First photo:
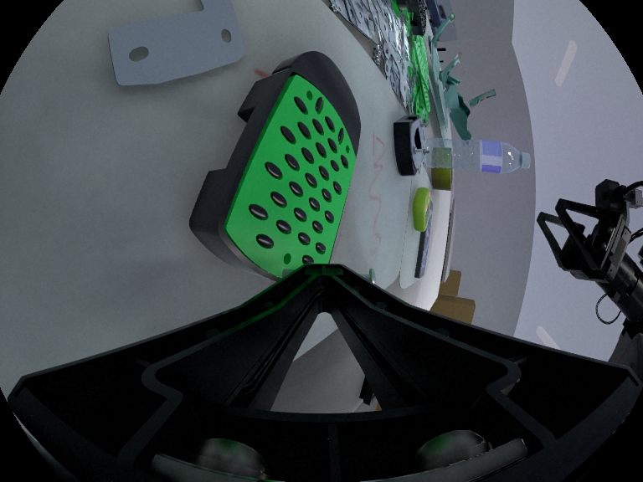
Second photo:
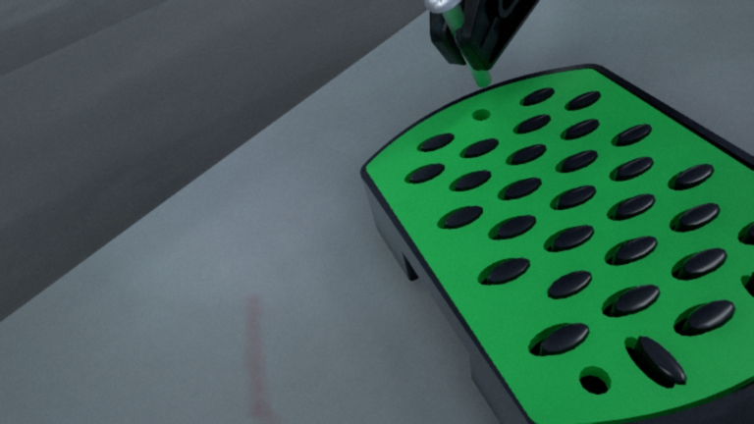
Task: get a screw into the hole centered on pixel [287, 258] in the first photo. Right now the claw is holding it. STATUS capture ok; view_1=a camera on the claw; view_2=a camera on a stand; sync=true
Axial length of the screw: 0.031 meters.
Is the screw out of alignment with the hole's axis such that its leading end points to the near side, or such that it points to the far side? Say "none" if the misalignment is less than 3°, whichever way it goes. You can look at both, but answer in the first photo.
near side
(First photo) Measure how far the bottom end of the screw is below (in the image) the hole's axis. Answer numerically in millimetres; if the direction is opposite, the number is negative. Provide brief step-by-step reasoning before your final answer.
Leading end at (283, 274), hole at (287, 258)
Gap along the axis ≈ 4.2 mm
Pushed straight in, it lands at (274, 271)
Its miss has a component of 15.6 px toward the bottom of the picture
Scale that way ≈ 2.75 px/mm
Offset = 15.6 / 2.75 = 5.7 mm
Answer: +5.7
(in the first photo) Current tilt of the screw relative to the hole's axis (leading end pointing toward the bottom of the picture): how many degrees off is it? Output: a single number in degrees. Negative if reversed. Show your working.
Leading end at (283, 274)
30 mm back along its center line: (372, 280)
If it were straight, that would be at (365, 295)
The difference has a component of 15.6 px toward the top of the picture
At about 3.26 px/mm, that's 15.6 / 3.26 = 4.8 mm
Its back end leans asin(4.8 / 30) = 9° that way, so its leading end points toward the bottom of the picture
Answer: +9
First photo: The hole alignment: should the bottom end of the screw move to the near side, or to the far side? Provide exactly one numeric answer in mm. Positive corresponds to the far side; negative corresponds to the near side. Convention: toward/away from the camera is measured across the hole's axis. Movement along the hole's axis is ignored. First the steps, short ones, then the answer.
The first photo: leading end at (283, 274), hole at (287, 258)
The second photo: leading end at (484, 80), hole at (481, 114)
Let g be the gap along the axis, d the offset away from the first photo's camera, and s the offset downward in the first photo
s ≈ 5.7 mm
In the first photo it looks -0.1 mm out along the axis: 0.78 g + 0.63 d - 0.03 s = -0.1
In the second photo it looks 8.0 mm out along the axis: 0.79 g - 0.34 d + 0.51 s = 8.0
Solving: g = 4.2 mm, d = -5.1 mm
Answer: +5.1
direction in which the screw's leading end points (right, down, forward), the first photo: [-0.99, -0.05, 0.13]
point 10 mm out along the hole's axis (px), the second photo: (479, 78)
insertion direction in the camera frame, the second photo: [0.19, 0.67, 0.72]
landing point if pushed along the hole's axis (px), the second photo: (484, 95)
